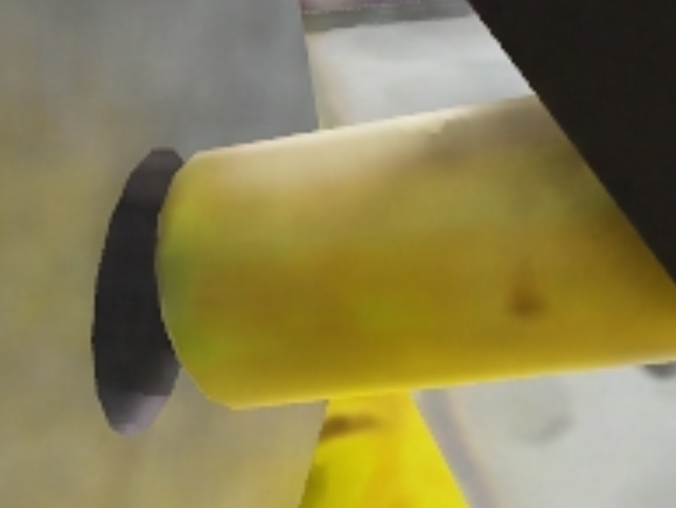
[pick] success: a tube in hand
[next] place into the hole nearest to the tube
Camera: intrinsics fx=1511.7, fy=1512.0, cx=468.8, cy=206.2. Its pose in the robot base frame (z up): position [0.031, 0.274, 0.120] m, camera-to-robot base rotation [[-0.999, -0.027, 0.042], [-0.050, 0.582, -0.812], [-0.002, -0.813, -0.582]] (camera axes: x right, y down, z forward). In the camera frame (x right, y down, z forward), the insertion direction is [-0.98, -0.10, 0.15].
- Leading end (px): [219, 279]
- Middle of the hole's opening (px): [151, 291]
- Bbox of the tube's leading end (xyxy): [149, 153, 279, 410]
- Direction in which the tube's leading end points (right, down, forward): [-0.93, 0.14, 0.33]
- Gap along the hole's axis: 4.0 mm
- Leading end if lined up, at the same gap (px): [209, 298]
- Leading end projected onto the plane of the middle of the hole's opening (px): [162, 273]
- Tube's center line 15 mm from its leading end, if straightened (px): [438, 305]
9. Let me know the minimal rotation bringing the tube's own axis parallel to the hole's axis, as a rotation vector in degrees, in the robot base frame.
[-2, -17, 1]
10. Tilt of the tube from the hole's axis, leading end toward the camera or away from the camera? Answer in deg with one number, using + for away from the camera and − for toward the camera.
12
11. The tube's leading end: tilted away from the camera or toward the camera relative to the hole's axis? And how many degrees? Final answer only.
12 degrees away
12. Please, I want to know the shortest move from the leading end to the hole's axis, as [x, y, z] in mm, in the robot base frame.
[0.3, 2.1, 0.1]
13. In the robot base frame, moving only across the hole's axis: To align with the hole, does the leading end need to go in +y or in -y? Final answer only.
+y
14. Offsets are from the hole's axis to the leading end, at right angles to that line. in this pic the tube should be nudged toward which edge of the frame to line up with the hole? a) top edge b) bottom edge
b
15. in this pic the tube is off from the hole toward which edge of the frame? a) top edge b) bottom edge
a
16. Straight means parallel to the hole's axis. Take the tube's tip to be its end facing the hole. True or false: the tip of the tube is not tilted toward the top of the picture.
True
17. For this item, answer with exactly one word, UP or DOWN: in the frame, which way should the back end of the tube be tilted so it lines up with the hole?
DOWN
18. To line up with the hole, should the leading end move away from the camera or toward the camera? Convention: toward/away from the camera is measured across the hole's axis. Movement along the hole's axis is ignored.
Toward
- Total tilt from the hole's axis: 18 degrees
